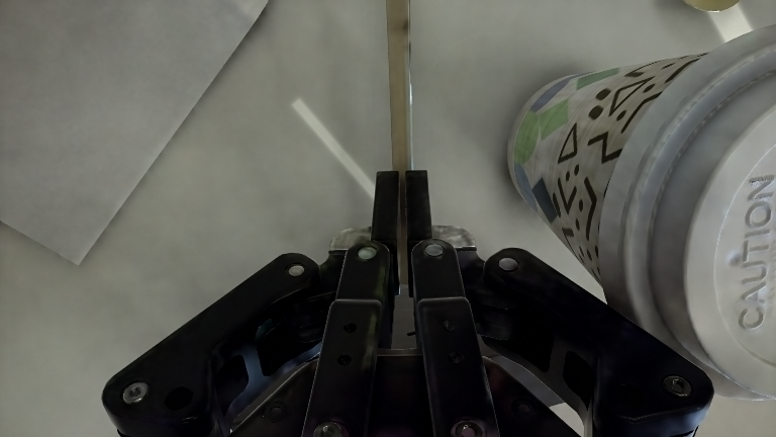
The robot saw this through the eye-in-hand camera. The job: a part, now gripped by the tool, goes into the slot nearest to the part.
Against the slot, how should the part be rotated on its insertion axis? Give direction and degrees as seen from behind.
Anticlockwise 32.4°
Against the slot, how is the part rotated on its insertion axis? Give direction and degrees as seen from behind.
Clockwise 32.4°
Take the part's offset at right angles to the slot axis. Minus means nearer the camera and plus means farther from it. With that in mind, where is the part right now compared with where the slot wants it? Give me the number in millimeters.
+2.0 mm
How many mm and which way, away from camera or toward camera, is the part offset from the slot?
2.0 mm away from the camera.
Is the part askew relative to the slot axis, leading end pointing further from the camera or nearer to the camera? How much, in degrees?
further, 6.0°
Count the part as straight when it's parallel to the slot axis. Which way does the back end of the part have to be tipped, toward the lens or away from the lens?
Away from the lens
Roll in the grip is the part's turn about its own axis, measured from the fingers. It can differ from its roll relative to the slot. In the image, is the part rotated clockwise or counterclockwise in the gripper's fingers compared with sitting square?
clockwise
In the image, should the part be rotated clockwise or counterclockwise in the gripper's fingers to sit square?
counterclockwise
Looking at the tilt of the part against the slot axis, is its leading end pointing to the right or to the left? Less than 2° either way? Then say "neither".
left
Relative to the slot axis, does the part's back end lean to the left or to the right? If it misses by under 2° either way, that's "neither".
right
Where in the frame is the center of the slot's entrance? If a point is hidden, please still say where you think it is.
[417, 332]
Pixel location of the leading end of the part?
[406, 284]
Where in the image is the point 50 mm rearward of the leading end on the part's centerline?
[402, 144]
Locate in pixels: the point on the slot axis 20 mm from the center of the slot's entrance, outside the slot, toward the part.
[407, 280]
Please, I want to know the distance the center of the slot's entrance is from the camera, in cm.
23.0 cm
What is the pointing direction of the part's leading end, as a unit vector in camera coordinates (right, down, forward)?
[0.04, 0.92, 0.39]
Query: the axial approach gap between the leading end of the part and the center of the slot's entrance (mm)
17.9 mm
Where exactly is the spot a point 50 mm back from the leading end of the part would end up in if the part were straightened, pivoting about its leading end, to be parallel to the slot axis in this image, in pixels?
[378, 143]
